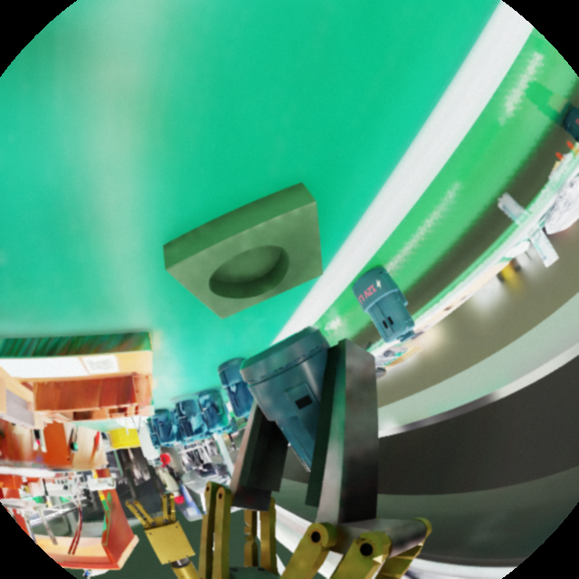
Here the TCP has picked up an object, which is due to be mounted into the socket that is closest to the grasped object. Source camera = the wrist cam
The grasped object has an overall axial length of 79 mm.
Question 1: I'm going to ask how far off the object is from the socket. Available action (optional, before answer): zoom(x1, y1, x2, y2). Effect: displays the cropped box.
zoom(110, 210, 380, 480)
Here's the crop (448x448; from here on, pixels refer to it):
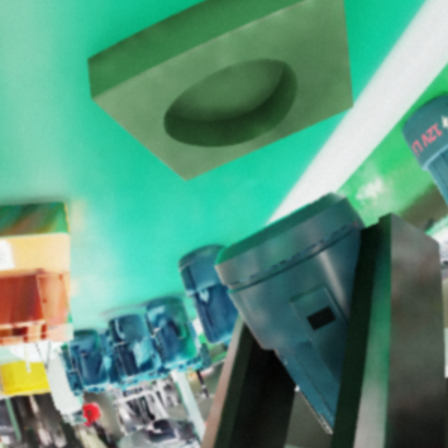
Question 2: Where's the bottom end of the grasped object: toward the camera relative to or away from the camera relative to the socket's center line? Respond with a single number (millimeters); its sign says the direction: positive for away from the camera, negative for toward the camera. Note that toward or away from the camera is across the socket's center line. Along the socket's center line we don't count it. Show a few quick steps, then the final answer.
Leading end at (276,220), socket at (235,109)
Gap along the axis ≈ 40.6 mm
Pushed straight in, it lands at (235,114)
Its miss has a component of 4.5 px away from the camera
Scale that way ≈ 1.6 px/mm
Offset = 4.5 / 1.6 = 2.8 mm
Answer: 2.8
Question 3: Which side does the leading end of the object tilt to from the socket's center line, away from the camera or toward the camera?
Toward
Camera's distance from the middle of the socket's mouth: 13.9 cm
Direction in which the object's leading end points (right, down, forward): [-0.48, -0.87, 0.15]
